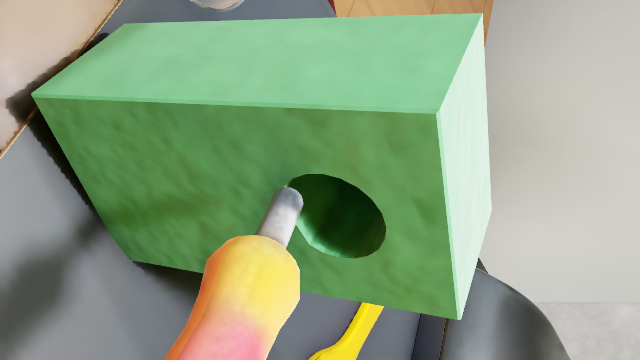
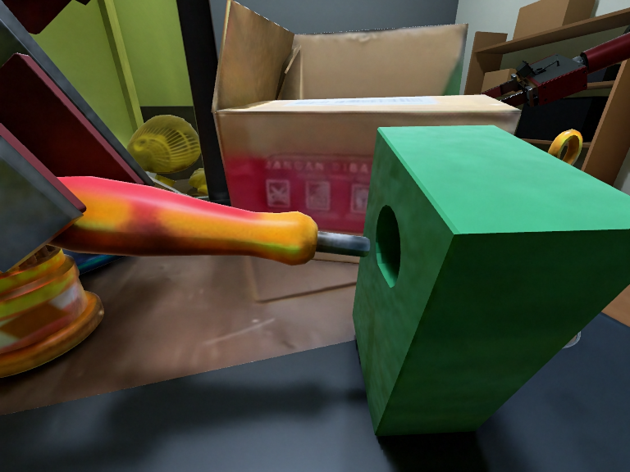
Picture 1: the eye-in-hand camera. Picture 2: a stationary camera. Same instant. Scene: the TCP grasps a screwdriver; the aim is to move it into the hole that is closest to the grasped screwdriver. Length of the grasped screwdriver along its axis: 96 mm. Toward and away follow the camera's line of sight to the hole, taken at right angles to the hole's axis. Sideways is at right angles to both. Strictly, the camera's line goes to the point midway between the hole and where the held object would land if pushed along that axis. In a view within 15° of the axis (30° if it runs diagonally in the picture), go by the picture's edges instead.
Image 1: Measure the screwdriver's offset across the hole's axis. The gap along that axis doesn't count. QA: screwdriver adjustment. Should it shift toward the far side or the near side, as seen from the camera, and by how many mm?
Far side, 2 mm
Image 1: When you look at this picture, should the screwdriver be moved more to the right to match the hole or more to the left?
right
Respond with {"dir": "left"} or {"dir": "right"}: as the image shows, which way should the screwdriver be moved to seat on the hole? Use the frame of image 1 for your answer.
{"dir": "right"}
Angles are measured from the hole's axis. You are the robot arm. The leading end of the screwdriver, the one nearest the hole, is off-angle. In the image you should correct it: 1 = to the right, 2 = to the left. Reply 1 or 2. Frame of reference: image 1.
1
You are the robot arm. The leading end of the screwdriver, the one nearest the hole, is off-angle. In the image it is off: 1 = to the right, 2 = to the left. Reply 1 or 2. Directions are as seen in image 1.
2
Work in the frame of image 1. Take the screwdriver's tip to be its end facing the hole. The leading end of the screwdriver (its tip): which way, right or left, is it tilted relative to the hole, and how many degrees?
Left, 6°
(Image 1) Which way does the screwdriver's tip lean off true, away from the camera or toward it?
Away
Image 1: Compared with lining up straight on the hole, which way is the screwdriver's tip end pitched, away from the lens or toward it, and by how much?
Away from the lens, 7°
